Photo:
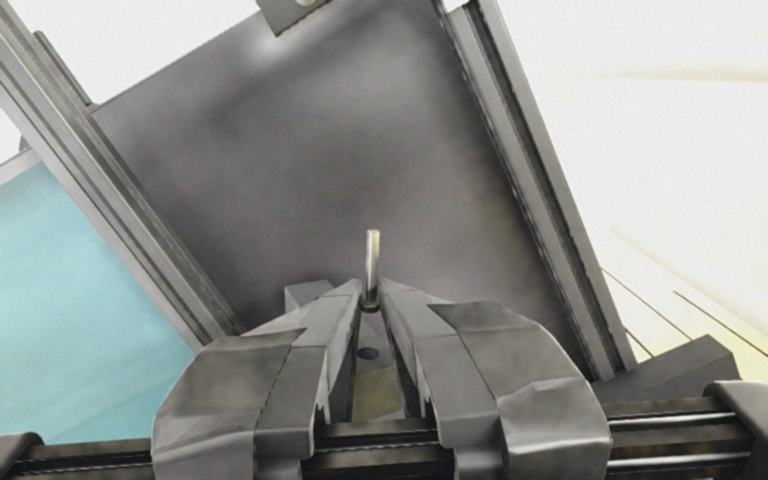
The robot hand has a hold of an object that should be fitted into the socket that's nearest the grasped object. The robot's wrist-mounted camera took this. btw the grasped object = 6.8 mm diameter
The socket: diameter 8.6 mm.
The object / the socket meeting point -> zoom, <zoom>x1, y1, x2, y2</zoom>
<zoom>280, 230, 500, 450</zoom>
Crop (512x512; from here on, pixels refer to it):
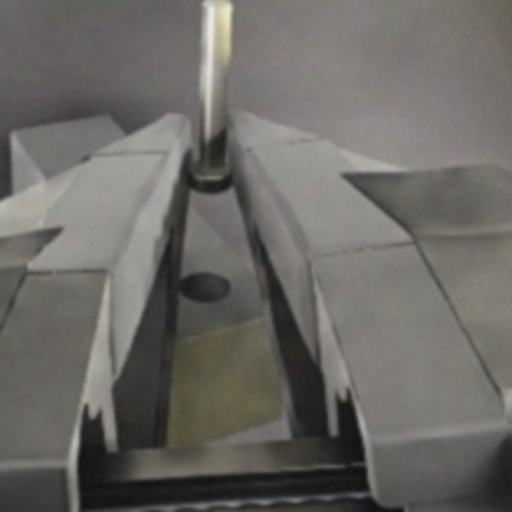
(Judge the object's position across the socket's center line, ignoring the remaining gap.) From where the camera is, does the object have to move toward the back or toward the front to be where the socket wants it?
back
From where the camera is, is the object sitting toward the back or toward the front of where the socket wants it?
front
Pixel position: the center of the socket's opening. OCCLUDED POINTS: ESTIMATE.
(205, 287)
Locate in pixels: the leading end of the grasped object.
(209, 185)
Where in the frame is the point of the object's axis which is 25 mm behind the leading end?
(214, 27)
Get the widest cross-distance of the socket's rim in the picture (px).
53 px
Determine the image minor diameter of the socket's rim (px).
30 px
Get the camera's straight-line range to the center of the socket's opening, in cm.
18.0 cm
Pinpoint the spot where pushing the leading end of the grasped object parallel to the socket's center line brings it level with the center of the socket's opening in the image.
(206, 305)
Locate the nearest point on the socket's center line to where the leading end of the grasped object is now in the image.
(208, 169)
